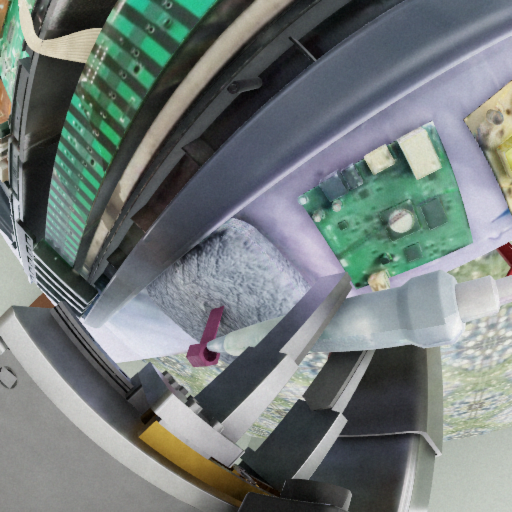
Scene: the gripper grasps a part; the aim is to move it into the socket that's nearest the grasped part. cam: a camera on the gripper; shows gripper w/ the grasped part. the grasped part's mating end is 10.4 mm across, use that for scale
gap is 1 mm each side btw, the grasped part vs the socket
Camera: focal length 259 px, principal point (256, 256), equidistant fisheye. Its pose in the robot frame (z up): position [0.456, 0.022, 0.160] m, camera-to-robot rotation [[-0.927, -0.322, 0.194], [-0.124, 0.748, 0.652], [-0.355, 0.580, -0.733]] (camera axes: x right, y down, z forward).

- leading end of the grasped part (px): (211, 346)
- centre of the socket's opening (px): (210, 353)
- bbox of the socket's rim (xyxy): [203, 345, 216, 361]
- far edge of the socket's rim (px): (216, 352)
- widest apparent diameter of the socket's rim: 16 px
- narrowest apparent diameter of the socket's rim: 13 px
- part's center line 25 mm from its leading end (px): (227, 344)
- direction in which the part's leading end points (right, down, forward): [-0.59, 0.32, 0.74]
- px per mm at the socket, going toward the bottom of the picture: 1.3
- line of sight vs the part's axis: 27°
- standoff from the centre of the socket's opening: 0.7 mm
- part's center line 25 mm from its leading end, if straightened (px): (231, 342)
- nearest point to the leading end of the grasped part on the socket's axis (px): (210, 353)
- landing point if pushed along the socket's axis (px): (210, 346)
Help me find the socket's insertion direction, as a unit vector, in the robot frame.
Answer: [0.65, 0.76, 0.00]
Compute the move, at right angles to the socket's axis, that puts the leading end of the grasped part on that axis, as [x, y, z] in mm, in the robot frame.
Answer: [-2.2, 1.9, 5.4]
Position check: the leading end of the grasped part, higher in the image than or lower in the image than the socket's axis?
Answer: higher
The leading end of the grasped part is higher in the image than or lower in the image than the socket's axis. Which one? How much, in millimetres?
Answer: 5.8 mm higher
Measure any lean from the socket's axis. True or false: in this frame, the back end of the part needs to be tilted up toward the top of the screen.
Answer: True
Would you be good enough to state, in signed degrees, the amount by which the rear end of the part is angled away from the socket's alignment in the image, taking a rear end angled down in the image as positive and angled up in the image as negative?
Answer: +3°
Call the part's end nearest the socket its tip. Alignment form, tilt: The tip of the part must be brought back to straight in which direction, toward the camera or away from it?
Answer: The tip must be brought back 9° toward the camera.
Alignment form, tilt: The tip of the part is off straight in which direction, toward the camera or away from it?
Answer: The tip is off straight by 9° away from the camera.
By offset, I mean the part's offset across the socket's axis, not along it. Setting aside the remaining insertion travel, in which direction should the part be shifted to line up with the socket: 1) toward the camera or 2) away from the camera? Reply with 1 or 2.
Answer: 1
